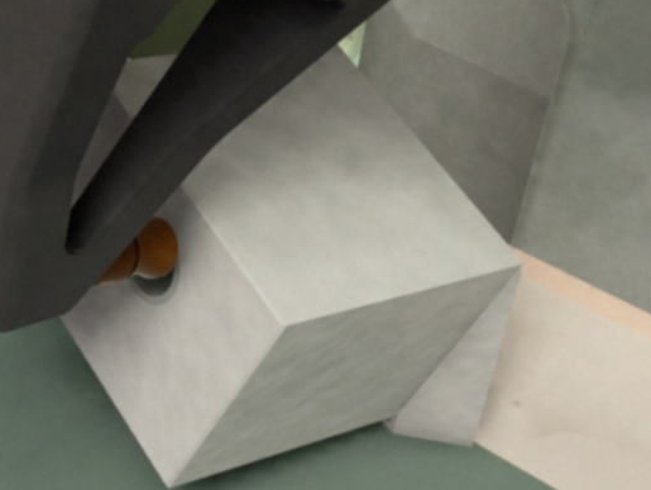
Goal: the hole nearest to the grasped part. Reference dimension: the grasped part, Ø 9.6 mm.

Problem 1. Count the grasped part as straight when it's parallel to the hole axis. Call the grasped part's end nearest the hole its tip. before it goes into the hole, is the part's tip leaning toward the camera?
no

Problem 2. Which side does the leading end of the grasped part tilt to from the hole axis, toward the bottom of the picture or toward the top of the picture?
Down

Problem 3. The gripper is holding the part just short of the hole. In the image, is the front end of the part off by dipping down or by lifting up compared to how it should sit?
down

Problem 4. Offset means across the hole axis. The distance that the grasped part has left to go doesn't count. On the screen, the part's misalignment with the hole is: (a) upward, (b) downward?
(a) upward

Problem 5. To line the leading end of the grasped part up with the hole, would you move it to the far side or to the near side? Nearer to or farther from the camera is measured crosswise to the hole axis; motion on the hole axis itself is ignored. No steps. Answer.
Far side
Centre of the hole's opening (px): (150, 261)
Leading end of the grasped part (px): (155, 246)
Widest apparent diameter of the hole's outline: 71 px
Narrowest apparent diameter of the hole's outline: 44 px
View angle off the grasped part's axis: 39°
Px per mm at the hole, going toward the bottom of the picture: 6.3
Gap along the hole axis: 5 mm
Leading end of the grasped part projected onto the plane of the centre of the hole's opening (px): (178, 241)
